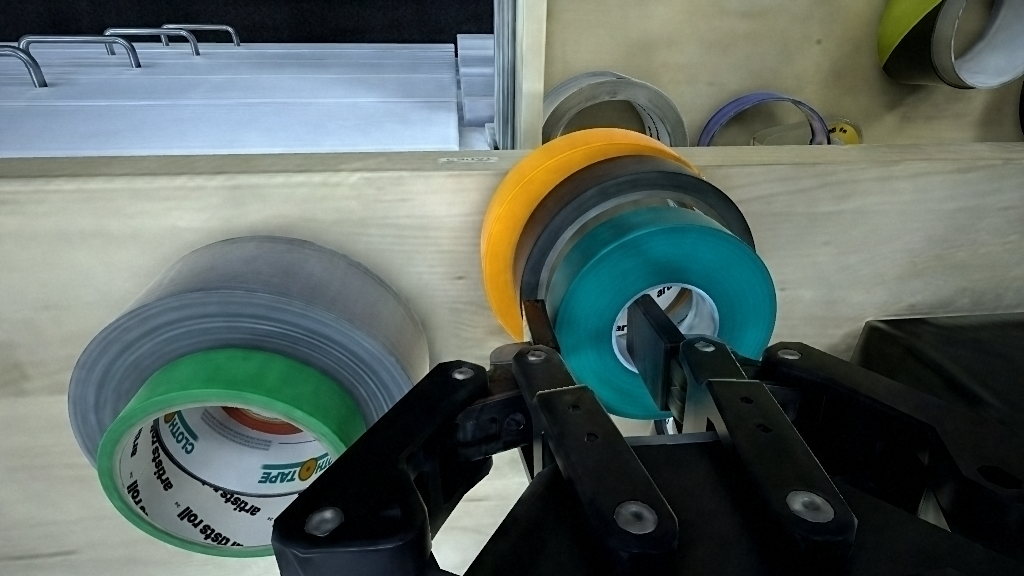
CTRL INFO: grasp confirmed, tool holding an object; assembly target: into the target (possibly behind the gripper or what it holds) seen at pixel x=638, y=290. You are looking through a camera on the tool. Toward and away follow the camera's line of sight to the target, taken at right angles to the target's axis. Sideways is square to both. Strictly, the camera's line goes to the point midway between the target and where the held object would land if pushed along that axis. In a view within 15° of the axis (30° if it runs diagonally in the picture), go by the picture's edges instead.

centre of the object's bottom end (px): (647, 303)
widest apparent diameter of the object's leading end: 209 px
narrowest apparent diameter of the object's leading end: 173 px
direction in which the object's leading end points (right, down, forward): [-0.06, -0.43, 0.90]
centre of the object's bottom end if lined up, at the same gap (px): (653, 313)
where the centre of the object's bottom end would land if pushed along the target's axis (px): (632, 280)
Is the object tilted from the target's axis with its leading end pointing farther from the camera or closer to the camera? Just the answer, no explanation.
farther
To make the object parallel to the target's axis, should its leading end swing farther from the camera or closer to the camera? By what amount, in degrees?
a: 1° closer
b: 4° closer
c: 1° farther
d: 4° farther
b
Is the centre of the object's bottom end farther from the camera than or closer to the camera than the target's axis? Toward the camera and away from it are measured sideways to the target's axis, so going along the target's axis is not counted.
closer
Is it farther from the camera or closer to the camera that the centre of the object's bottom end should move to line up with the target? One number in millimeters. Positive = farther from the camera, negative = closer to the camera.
5.2
